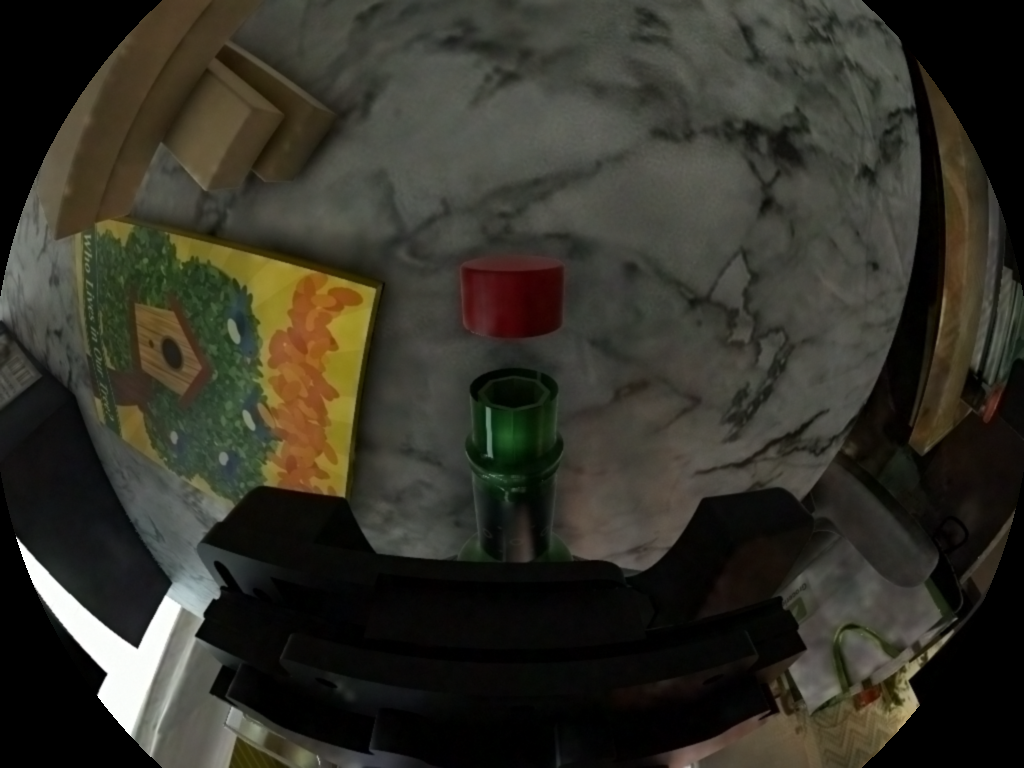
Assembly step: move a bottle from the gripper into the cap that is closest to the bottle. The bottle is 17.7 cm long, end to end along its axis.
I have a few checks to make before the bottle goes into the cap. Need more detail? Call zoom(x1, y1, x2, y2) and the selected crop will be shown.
zoom(310, 210, 730, 630)
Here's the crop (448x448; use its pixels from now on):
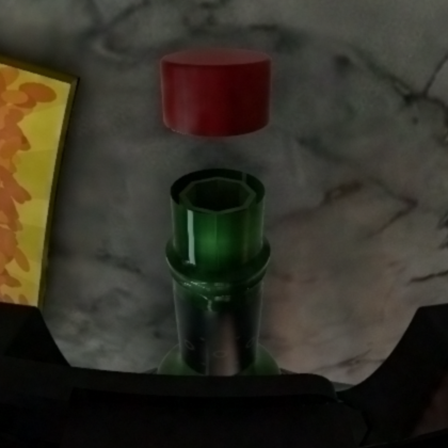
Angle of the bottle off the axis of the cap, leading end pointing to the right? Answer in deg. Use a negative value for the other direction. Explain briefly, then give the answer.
Leading end at (217, 189)
50 mm back along its center line: (218, 329)
If it were straight, that would be at (219, 328)
The difference has a component of 0.6 px to the left
At about 3.21 px/mm, that's 0.6 / 3.21 = 0.2 mm
Its tail end leans asin(0.2 / 50) = 0° that way
Answer: 0
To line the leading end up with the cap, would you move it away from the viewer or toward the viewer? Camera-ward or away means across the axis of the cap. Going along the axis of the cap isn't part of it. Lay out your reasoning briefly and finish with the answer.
Leading end at (217, 189), cap at (216, 117)
Gap along the axis ≈ 17.0 mm
Pushed straight in, it lands at (216, 120)
Its miss has a component of 2.4 px toward the viewer
Scale that way ≈ 1.47 px/mm
Offset = 2.4 / 1.47 = 1.6 mm
Answer: away
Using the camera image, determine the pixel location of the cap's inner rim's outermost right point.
(268, 117)
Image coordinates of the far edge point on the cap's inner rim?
(216, 103)
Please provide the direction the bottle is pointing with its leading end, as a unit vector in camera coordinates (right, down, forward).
[-0.01, -0.88, -0.47]
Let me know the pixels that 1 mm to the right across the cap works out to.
4.6
